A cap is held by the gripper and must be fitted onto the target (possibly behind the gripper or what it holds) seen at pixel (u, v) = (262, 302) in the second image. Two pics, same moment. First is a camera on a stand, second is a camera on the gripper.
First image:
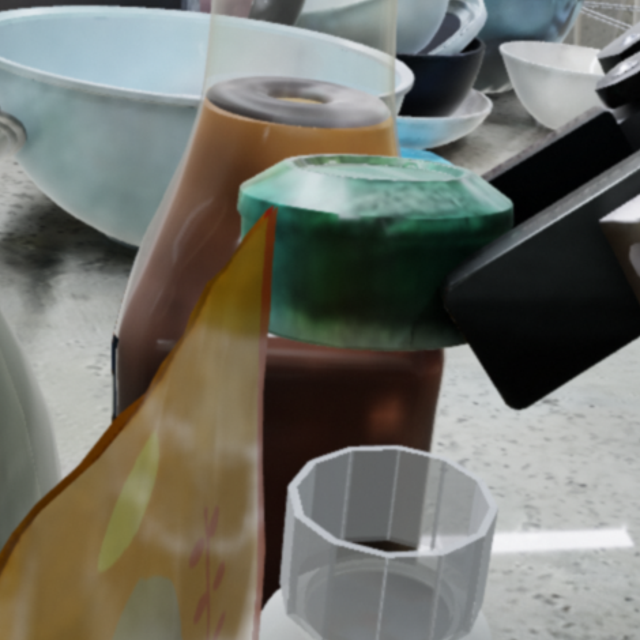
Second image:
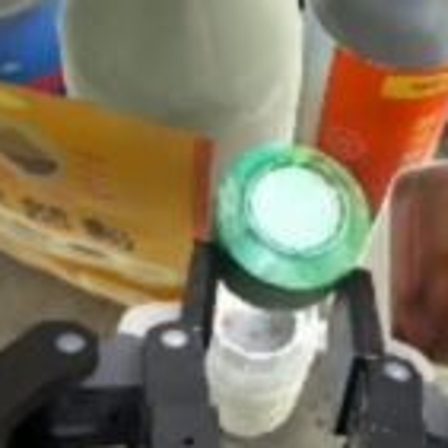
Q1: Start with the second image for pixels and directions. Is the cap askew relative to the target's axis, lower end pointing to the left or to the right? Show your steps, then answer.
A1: Lower end at [278, 243]
20 mm back along its center line: [295, 209]
If it were straight, that would be at [284, 211]
The difference has a component of 10.7 px to the right
At about 4.0 px/mm, that's 10.7 / 4.0 = 2.7 mm
Its rear end leans asin(2.7 / 20) = 8° that way, so its lower end points to the left
Answer: Left

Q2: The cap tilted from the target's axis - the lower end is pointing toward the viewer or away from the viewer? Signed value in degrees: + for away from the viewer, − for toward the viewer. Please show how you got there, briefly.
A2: Lower end at [278, 243]
20 mm back along its center line: [295, 209]
If it were straight, that would be at [284, 211]
The difference has a component of 3.8 px away from the viewer
At about 3.65 px/mm, that's 3.8 / 3.65 = 1.0 mm
Its rear end leans asin(1.0 / 20) = 3° that way, so its lower end points toward the viewer
Answer: -3

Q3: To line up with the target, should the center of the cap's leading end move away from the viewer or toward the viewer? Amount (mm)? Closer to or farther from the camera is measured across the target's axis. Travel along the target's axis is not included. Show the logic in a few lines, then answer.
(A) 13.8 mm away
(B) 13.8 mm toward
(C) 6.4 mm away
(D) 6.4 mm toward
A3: The second image: lower end at [278, 243], target at [262, 302]
The first image: lower end at [372, 316], target at [394, 496]
Let g be the gap along the axis, d the offset away from the second image's camera, and s the offset to the right in the second image
s ≈ 2.0 mm
In the second image it looks 15.8 mm out along the axis: 0.32 g + 0.95 d - 0.01 s = 15.8
In the first image it looks 26.4 mm out along the axis: 0.85 g - 0.06 d + 0.52 s = 26.4
Solving: g = 30.3 mm, d = 6.4 mm
Answer: D
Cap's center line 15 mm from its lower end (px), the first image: [376, 220]
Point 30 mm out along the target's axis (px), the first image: [415, 326]
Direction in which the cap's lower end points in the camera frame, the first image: [-0.07, 0.97, 0.24]
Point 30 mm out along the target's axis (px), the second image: [267, 265]
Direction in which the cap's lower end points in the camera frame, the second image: [-0.25, 0.57, 0.78]
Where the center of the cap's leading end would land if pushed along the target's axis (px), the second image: [272, 282]
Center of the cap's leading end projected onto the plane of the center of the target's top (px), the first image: [353, 487]

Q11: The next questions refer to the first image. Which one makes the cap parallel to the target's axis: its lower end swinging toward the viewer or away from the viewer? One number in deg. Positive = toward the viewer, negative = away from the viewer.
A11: -7

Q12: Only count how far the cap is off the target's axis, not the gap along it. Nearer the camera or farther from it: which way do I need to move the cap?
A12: Nearer the camera.

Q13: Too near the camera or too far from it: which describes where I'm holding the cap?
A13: Too far from it.
